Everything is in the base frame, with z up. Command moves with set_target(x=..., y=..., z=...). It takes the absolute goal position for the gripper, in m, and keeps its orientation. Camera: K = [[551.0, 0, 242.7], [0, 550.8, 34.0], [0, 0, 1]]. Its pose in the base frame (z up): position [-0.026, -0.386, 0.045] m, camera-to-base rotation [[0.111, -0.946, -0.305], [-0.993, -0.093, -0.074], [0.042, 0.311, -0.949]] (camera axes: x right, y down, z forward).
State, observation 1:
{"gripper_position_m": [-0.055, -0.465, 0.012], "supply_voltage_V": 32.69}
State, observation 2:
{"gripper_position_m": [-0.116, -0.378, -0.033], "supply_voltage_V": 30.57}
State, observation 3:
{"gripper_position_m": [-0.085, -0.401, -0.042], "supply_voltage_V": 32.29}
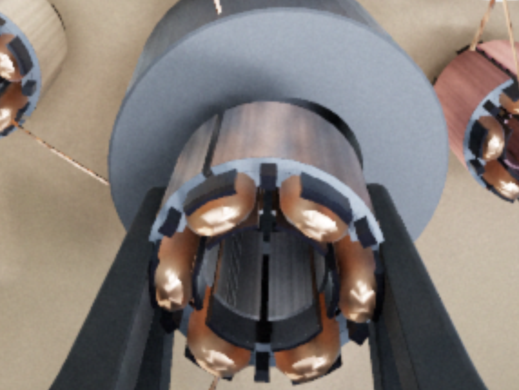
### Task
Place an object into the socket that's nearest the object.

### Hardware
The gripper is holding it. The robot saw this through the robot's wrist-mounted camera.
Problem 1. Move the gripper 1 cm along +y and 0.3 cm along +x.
set_target(x=-0.082, y=-0.391, z=-0.042)
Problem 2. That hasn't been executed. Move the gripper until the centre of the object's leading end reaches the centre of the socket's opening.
set_target(x=-0.091, y=-0.406, z=-0.054)
